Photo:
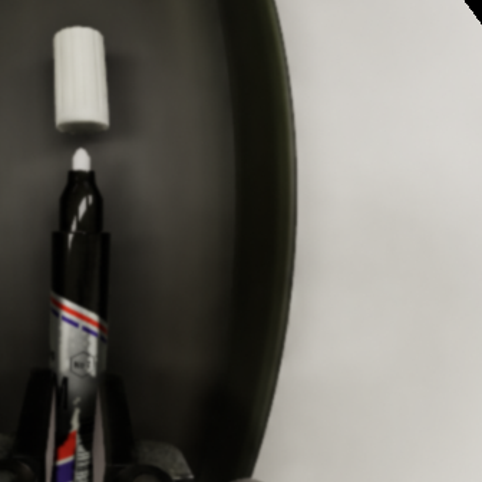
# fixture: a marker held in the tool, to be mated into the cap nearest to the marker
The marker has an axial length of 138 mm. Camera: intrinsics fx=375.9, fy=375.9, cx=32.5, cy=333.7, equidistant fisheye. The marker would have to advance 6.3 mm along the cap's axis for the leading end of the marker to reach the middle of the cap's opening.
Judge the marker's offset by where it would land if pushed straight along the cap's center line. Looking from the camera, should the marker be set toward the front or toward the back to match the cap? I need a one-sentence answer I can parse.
It should be set toward the back.

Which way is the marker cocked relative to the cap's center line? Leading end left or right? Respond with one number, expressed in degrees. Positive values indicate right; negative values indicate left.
1

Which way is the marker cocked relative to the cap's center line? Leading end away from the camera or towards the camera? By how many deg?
1° towards

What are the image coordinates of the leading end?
(81,148)

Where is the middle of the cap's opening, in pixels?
(82,128)

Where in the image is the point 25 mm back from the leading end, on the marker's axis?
(80,246)

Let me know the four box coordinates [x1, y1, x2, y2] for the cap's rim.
[60, 122, 105, 133]

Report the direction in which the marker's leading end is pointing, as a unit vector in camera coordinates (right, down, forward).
[-0.01, -0.95, -0.30]

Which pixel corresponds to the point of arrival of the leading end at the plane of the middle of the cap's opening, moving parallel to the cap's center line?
(80,124)

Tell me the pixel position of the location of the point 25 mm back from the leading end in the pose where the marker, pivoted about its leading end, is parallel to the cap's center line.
(82,246)

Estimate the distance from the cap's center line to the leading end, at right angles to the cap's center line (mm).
3.7
